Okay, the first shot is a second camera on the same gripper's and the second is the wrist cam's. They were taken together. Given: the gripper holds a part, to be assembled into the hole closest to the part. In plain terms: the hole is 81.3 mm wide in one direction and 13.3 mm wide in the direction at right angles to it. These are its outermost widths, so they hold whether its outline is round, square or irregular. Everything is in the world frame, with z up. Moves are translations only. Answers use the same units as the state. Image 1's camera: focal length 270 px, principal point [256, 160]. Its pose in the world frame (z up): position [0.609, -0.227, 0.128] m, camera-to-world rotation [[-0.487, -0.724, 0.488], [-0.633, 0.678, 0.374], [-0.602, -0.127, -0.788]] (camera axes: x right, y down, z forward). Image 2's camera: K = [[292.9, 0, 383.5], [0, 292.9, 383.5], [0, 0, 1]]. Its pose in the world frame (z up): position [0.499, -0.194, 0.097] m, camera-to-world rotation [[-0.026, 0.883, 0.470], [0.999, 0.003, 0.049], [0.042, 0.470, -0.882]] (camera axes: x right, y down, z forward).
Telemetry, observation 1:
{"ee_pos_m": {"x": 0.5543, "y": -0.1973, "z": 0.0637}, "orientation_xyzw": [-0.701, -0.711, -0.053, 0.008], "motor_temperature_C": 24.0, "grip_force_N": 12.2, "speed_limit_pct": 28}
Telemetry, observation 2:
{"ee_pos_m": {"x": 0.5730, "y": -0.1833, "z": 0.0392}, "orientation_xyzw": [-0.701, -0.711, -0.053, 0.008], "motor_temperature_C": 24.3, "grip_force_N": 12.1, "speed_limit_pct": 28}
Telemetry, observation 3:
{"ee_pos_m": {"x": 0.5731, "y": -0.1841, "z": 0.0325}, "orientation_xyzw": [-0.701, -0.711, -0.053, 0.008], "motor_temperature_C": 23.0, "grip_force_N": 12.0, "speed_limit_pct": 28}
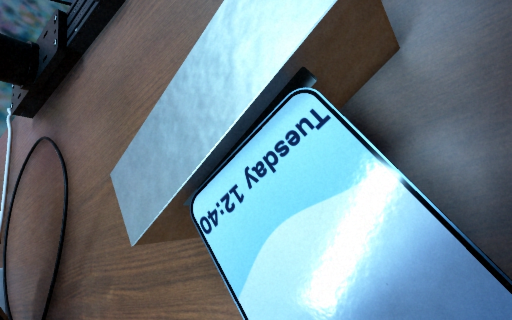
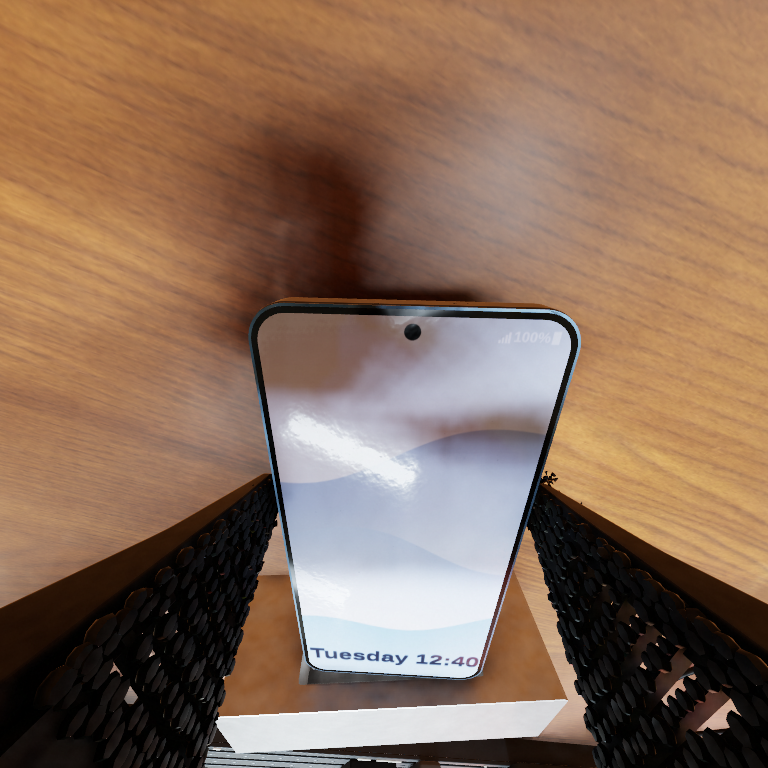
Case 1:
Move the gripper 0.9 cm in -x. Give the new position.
{"x": 0.5641, "y": -0.1841, "z": 0.0325}
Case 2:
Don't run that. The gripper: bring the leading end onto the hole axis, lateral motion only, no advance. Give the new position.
{"x": 0.5731, "y": -0.1841, "z": 0.0309}
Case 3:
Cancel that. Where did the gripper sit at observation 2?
{"x": 0.5730, "y": -0.1833, "z": 0.0392}
